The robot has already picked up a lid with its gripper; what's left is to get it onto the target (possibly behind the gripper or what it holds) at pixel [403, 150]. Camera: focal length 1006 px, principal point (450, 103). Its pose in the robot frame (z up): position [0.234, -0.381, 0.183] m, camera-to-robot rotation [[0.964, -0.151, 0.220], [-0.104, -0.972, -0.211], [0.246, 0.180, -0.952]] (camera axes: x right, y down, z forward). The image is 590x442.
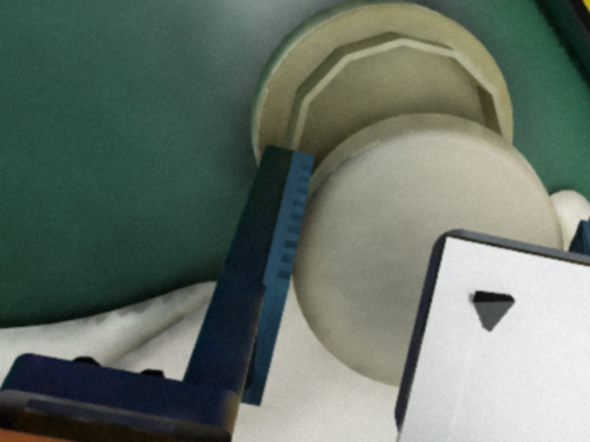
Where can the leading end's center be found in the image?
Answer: (423, 238)
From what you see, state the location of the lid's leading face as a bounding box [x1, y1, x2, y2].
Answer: [293, 111, 550, 358]
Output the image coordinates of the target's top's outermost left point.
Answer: (290, 157)
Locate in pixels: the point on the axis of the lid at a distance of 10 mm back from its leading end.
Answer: (427, 254)
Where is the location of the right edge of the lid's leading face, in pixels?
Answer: (551, 234)
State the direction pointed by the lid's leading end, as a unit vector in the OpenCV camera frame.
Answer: [-0.10, -0.19, 0.98]
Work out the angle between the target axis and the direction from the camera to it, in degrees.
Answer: 18°
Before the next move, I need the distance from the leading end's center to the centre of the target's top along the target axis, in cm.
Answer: 0.61 cm
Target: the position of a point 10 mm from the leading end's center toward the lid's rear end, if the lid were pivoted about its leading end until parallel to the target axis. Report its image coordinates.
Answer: (435, 254)
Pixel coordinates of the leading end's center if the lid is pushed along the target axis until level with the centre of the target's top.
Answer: (417, 229)
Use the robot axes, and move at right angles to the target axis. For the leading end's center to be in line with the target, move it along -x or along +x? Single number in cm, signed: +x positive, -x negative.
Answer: -0.10
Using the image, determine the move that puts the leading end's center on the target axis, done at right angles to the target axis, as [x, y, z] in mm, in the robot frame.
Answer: [-1.0, 17.2, 0.0]
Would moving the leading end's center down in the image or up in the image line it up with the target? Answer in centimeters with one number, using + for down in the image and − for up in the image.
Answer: -1.70
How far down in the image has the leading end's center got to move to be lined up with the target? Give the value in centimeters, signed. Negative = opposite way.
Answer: -1.70
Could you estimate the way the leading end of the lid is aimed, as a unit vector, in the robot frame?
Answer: [0.14, -0.01, -0.99]
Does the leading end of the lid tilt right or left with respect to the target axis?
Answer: right
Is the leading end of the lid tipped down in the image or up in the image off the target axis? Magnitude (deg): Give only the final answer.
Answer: 0°
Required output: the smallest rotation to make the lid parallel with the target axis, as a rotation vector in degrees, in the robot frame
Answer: [1, 8, 0]
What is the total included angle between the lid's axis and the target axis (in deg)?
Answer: 8°
